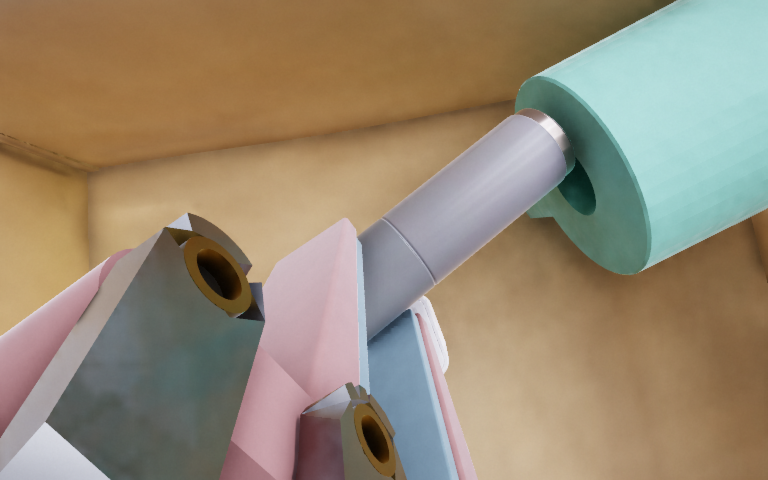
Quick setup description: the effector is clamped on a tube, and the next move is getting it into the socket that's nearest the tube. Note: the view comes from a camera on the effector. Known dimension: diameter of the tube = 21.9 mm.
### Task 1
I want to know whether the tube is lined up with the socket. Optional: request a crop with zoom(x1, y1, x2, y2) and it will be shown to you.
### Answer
zoom(270, 0, 680, 410)
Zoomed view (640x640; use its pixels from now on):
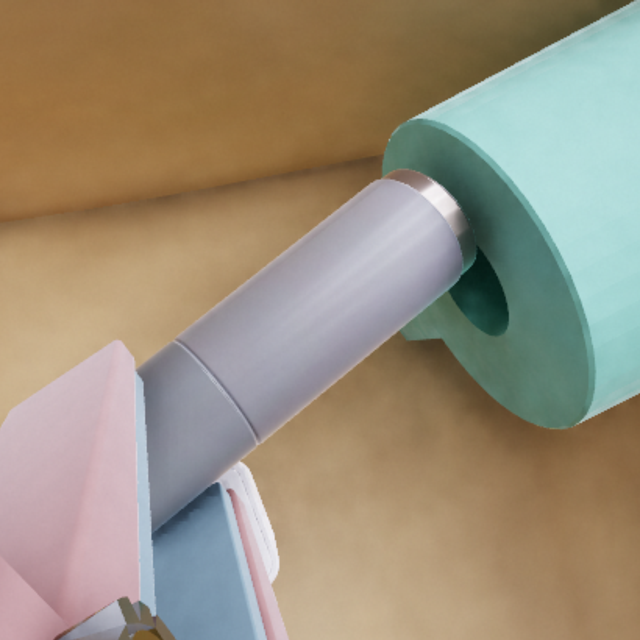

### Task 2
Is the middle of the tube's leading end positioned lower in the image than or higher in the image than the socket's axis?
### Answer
higher

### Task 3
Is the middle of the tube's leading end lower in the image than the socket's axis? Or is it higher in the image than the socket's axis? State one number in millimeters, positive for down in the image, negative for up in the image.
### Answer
-12.5

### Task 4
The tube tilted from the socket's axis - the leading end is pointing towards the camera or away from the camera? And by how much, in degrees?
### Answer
8.5° away

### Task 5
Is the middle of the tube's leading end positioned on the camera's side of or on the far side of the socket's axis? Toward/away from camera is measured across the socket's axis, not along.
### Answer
camera's side

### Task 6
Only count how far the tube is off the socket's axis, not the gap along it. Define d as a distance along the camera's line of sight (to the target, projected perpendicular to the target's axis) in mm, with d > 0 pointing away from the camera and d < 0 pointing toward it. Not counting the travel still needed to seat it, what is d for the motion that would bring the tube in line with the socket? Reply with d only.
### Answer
8.8

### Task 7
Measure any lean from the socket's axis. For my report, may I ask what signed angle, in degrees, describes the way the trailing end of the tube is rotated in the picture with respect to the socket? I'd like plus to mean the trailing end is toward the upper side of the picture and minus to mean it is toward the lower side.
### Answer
-11.3°

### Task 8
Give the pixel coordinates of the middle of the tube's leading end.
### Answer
[427, 221]

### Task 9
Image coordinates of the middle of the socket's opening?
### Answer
[468, 280]

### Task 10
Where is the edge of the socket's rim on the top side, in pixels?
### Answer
[439, 225]

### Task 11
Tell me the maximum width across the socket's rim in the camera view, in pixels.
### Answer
126

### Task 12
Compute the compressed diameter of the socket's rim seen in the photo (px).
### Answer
50

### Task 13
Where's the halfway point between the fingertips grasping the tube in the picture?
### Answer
[131, 469]

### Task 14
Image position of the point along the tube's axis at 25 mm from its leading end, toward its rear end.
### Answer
[315, 311]

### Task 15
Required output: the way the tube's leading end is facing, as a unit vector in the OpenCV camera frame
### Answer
[0.78, -0.62, 0.10]

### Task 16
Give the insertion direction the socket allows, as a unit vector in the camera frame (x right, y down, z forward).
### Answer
[0.89, -0.46, -0.05]

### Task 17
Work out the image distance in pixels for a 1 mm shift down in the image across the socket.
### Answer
5.5

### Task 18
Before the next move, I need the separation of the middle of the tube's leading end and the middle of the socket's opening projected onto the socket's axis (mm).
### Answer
4.8

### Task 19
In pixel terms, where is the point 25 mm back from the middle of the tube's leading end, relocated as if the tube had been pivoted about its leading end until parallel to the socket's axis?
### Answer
[295, 289]

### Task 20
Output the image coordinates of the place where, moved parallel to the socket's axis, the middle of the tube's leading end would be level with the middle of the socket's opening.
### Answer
[453, 207]
